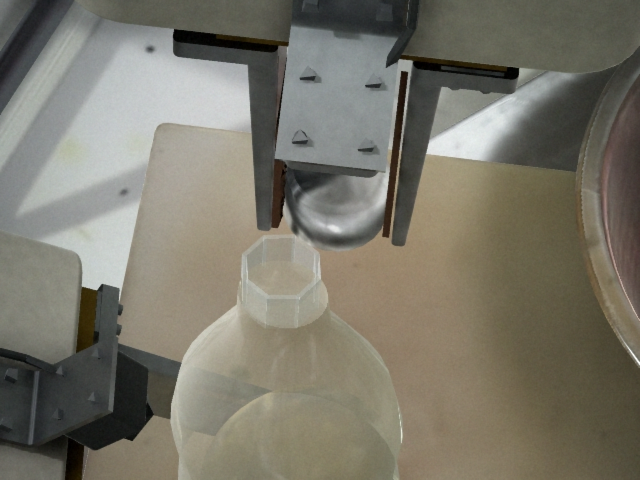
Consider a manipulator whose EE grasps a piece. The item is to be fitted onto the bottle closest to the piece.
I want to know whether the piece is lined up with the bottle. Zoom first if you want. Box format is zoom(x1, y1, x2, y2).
zoom(220, 120, 520, 420)
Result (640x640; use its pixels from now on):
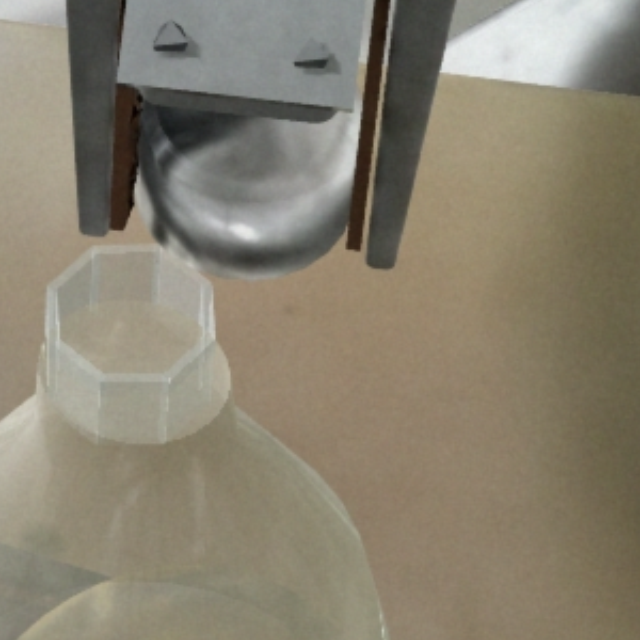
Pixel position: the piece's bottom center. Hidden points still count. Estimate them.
[244, 190]
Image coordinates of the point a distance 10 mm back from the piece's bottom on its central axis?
[248, 146]
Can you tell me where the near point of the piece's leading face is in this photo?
[240, 280]
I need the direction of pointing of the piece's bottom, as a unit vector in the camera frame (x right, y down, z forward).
[-0.05, 0.57, 0.82]
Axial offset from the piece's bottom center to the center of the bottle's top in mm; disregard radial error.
22.0 mm
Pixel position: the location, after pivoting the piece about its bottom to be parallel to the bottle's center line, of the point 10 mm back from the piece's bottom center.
[247, 146]
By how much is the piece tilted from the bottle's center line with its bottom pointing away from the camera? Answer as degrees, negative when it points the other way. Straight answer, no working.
0
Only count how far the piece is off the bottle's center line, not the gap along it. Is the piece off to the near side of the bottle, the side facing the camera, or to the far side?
far
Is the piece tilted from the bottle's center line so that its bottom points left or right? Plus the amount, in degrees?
1 degree left
